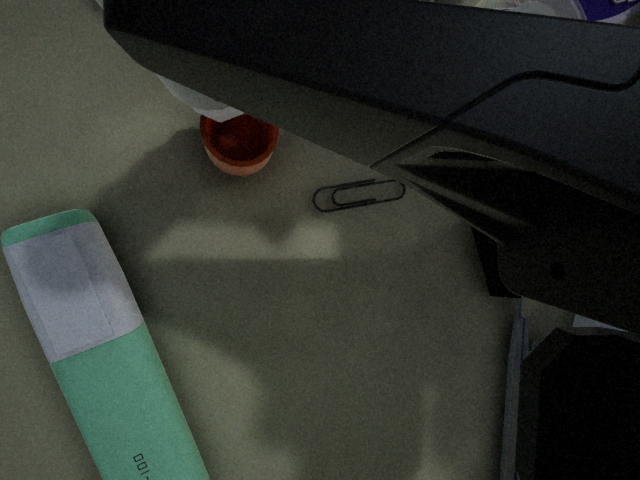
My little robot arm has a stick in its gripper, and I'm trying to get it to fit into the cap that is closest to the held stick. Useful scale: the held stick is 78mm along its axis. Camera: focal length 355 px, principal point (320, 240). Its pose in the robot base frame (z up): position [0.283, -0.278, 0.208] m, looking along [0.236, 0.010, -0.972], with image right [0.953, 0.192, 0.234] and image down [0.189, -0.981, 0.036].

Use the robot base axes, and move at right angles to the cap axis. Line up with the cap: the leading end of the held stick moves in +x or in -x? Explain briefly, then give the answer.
Move right ≈ 5.0 mm, along [0.97, 0.22, 0.00]
Move away from the camera ≈ -8.1 mm, along [-0.22, 0.97, 0.00]
x: 5.0 × 0.97 + -8.1 × -0.22 = 6.6 mm
Answer: +x
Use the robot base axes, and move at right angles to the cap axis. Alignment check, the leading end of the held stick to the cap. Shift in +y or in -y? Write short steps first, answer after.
Move right ≈ 5.0 mm, along [0.97, 0.22, 0.00]
Move away from the camera ≈ -8.1 mm, along [-0.22, 0.97, 0.00]
y: 5.0 × 0.22 + -8.1 × 0.97 = -6.8 mm
Answer: -y
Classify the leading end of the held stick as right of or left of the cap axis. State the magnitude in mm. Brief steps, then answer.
Bottom at (219, 88), cap at (240, 127)
Gap along the axis ≈ 5.8 mm
Pushed straight in, it lands at (220, 96)
Its miss has a component of 18.9 px left
Scale that way ≈ 3.78 px/mm
Offset = 18.9 / 3.78 = 5.0 mm
Answer: Left, 5.0 mm
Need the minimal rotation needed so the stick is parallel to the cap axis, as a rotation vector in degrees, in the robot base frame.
[-3, 5, 0]
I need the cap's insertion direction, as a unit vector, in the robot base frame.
[0.00, 0.00, -1.00]
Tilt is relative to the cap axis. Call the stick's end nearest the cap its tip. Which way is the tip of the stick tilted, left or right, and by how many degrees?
Right, 6 degrees
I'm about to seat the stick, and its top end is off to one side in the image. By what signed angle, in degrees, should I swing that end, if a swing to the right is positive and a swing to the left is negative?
6°
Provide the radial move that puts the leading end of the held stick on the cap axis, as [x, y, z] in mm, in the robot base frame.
[6.7, -6.8, 0.0]
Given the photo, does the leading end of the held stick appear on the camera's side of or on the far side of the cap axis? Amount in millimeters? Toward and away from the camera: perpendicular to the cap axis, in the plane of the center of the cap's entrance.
Far side, 8.1 mm
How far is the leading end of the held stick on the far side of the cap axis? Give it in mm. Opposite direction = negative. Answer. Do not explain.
8.1
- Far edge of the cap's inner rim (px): (239, 93)
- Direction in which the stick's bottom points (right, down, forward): [-0.13, -0.07, 0.99]
